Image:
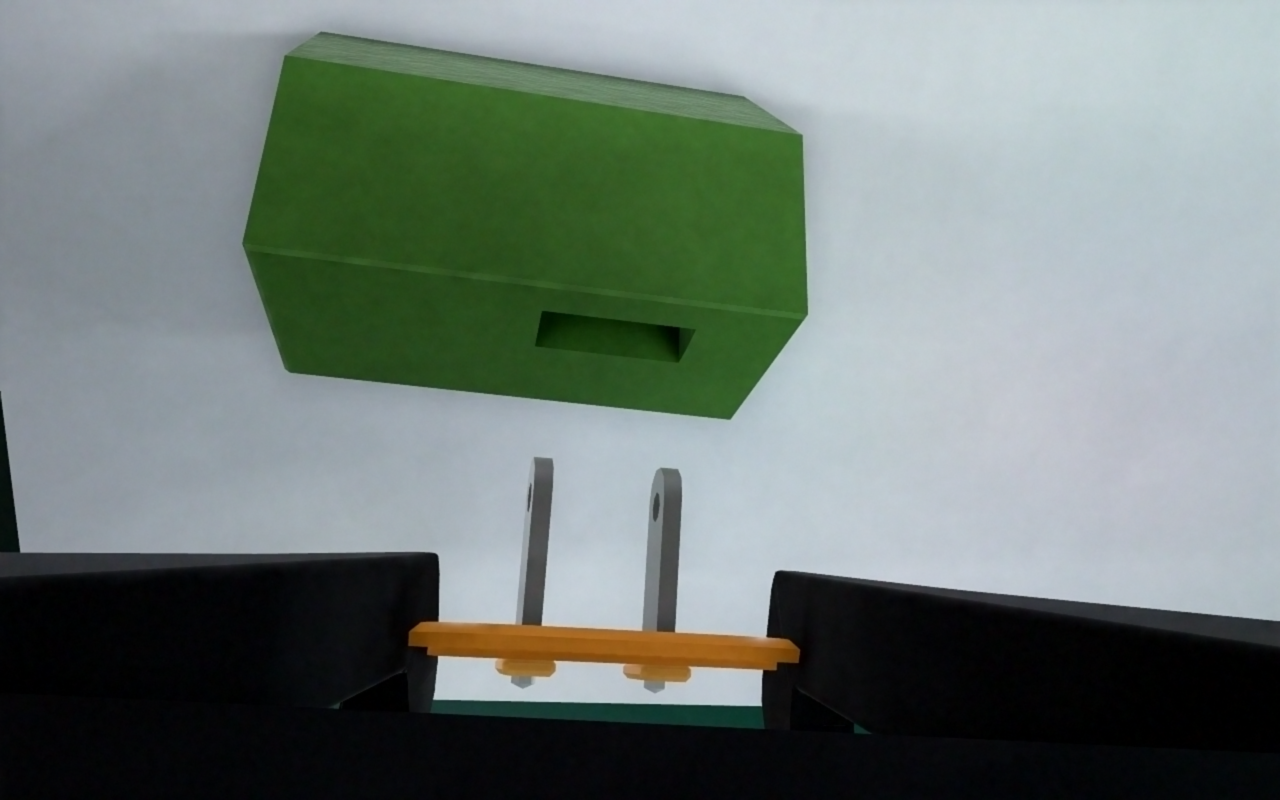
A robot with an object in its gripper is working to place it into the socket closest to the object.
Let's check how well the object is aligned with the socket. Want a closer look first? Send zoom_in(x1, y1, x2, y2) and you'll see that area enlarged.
zoom_in(150, 110, 820, 780)
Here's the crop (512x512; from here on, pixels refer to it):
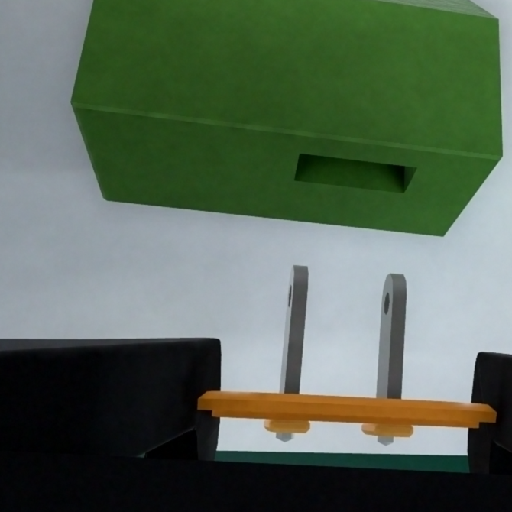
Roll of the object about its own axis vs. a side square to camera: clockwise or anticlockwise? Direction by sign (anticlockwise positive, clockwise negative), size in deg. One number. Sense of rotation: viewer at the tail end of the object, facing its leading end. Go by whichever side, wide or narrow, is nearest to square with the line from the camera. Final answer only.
-10.3
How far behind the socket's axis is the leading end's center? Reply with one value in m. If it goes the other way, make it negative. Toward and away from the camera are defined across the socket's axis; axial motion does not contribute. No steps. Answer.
-0.0103
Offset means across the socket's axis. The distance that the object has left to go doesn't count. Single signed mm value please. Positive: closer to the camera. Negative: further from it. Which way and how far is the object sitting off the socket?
10.3
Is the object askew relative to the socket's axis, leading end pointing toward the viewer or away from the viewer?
toward
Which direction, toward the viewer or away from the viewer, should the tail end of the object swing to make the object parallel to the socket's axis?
toward
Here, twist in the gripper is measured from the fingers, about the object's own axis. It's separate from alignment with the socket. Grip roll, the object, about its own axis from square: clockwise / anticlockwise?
clockwise
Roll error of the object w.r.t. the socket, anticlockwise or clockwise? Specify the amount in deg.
2.5° clockwise
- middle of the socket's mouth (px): [354, 174]
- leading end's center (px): [347, 270]
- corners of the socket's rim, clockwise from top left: [299, 153], [417, 167], [404, 193], [293, 180]
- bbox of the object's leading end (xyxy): [289, 262, 406, 278]
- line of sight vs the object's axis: 79.0°
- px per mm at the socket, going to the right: 6.7
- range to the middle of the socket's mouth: 11.4 cm
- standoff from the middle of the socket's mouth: 0.0187 m
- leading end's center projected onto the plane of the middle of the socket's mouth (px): [354, 140]
